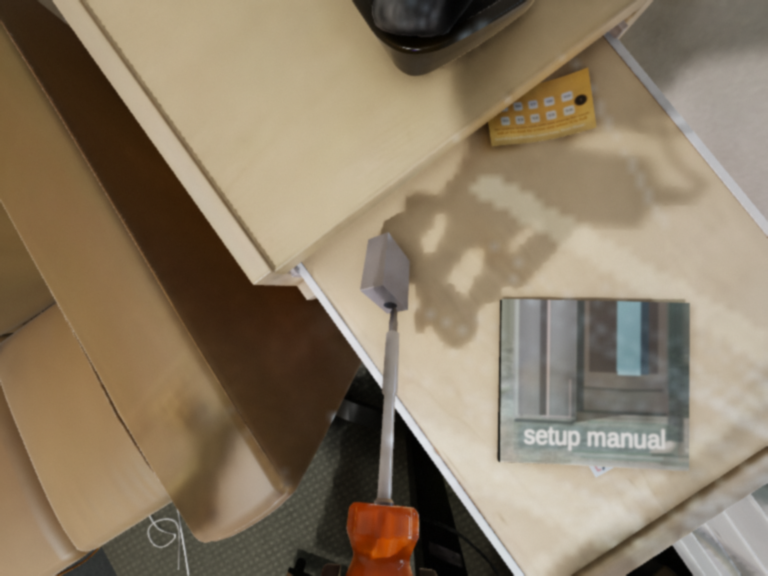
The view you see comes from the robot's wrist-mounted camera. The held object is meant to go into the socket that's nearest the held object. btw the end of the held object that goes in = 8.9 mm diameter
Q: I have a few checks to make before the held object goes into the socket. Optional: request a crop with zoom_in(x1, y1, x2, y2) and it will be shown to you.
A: zoom_in(350, 280, 450, 380)
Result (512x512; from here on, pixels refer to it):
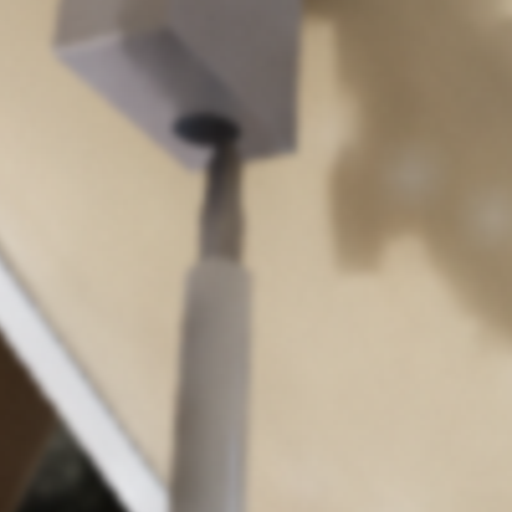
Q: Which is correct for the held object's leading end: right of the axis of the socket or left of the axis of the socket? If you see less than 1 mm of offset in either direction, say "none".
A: right
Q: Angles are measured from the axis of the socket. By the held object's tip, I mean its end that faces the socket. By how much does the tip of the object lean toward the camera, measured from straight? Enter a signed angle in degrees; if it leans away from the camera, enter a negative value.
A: -9°
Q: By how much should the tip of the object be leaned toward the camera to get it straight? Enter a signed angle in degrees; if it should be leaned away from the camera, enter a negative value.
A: 9°
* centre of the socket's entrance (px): (206, 130)
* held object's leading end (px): (226, 142)
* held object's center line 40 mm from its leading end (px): (212, 409)
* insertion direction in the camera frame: [0.08, -0.84, 0.53]
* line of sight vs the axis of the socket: 62 degrees
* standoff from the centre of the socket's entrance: 1.5 mm
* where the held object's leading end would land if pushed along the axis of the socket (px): (226, 133)
